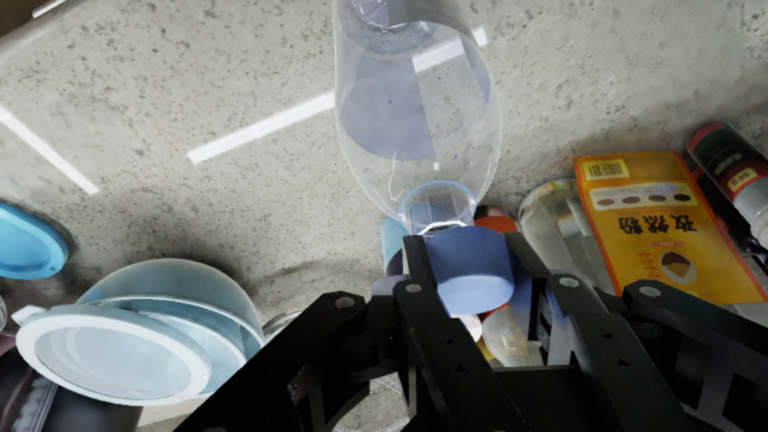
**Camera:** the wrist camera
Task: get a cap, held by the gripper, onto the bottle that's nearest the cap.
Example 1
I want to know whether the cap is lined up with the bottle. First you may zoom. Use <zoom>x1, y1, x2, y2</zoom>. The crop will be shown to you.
<zoom>360, 150, 520, 310</zoom>
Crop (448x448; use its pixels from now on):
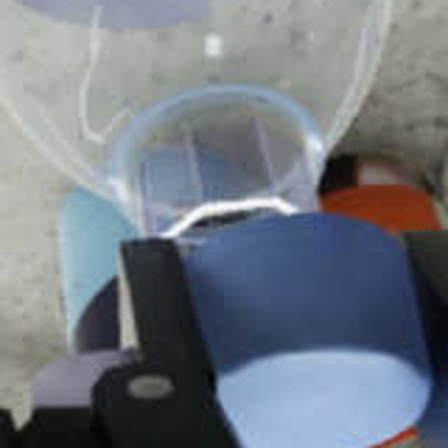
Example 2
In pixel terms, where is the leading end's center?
[288, 280]
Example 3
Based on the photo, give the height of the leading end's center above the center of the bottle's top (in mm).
4.7 mm
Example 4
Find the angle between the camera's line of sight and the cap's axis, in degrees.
58 degrees
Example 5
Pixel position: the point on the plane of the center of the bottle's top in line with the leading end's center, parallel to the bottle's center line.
[281, 252]
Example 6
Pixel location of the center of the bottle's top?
[236, 261]
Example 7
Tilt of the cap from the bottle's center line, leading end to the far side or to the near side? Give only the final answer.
near side
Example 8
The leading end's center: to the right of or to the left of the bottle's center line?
right
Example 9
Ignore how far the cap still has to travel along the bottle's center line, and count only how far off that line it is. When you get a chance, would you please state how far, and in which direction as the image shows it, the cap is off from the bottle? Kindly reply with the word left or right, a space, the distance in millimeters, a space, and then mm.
right 5.9 mm
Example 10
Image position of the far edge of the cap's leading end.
[301, 338]
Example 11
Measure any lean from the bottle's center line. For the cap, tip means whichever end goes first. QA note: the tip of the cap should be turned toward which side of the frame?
Left
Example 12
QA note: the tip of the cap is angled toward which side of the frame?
Right
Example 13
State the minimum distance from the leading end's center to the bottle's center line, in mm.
5.9 mm
